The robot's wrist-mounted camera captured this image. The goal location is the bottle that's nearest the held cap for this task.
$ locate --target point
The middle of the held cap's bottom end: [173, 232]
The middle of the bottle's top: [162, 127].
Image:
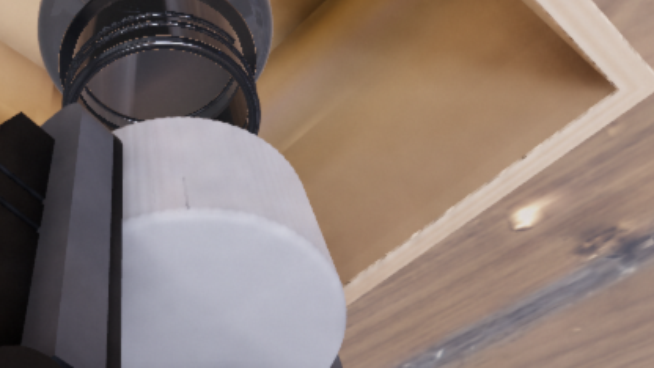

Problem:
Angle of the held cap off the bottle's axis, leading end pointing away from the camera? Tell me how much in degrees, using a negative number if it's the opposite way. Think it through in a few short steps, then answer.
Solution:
If it were straight, the held cap would be seen about 46° from end-on
It's seen about 41° from end-on
Its rear end leans 46 - 41 = 5° closer to the camera, so its leading end points farther from the camera
Answer: 5
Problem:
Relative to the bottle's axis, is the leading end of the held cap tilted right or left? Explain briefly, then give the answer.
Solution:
Leading end at [173, 232]
10 mm back along its center line: [180, 287]
If it were straight, that would be at [178, 292]
The difference has a component of 2.6 px right
At about 8.18 px/mm, that's 2.6 / 8.18 = 0.3 mm
Its rear end leans asin(0.3 / 10) = 2° that way, so its leading end points left
Answer: left
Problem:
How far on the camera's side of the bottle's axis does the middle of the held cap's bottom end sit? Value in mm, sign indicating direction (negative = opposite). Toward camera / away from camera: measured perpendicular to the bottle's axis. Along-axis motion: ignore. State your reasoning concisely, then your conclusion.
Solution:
Leading end at [173, 232], bottle at [162, 127]
Gap along the axis ≈ 22.9 mm
Pushed straight on, it lands at [166, 130]
Its miss has a component of 3.2 px farther from the camera
Scale that way ≈ 4.93 px/mm
Offset = 3.2 / 4.93 = 0.6 mm
Answer: -0.6
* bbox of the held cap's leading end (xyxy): [36, 116, 308, 329]
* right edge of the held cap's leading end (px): [308, 220]
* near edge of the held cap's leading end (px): [165, 116]
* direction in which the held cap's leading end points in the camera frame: [-0.09, -0.47, 0.88]
